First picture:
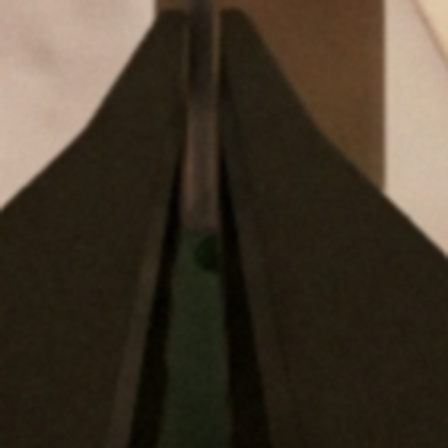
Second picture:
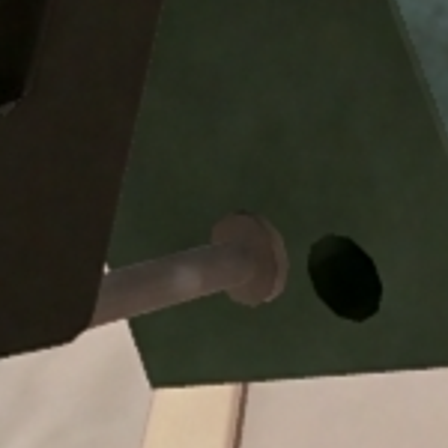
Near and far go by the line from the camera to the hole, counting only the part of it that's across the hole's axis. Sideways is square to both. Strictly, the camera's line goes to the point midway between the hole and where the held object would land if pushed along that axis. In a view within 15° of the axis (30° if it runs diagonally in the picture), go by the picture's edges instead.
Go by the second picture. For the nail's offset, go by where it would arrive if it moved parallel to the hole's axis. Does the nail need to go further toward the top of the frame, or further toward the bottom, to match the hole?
Further toward the bottom

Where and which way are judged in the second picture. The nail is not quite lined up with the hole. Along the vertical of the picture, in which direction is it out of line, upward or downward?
Upward

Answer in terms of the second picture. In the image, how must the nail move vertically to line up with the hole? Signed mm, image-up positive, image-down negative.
-4.7 mm

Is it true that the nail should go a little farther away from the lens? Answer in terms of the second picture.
Yes

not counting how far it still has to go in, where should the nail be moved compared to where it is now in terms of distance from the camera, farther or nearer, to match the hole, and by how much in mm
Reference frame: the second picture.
farther, 4.2 mm

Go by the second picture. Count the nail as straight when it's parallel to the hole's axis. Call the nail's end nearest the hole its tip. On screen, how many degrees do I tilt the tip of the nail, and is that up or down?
8°, up

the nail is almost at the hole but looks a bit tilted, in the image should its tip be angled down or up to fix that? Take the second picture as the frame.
its tip should be angled up.
